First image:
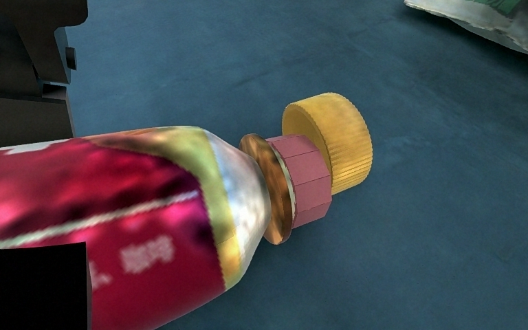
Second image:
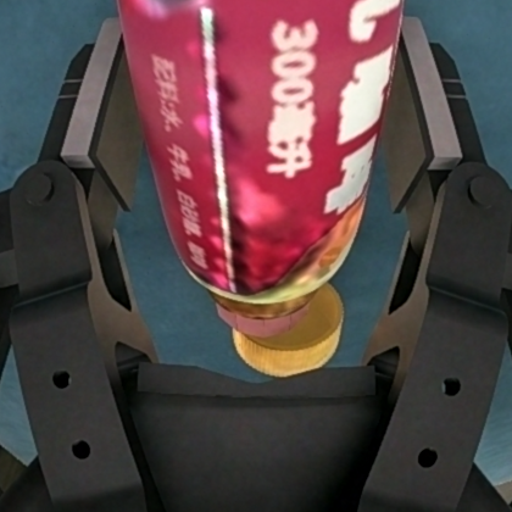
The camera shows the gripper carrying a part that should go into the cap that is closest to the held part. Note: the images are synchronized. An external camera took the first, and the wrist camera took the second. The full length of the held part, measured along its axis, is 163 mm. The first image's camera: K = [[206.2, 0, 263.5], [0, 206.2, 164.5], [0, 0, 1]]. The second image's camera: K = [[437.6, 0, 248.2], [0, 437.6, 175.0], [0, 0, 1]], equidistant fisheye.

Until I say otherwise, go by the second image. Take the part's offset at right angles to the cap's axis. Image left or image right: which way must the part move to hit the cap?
Image right
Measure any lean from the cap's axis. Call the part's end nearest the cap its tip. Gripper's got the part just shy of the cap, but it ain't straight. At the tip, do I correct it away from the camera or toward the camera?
Toward
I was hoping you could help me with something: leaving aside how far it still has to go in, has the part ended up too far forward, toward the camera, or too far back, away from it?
back
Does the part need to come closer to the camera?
Yes.
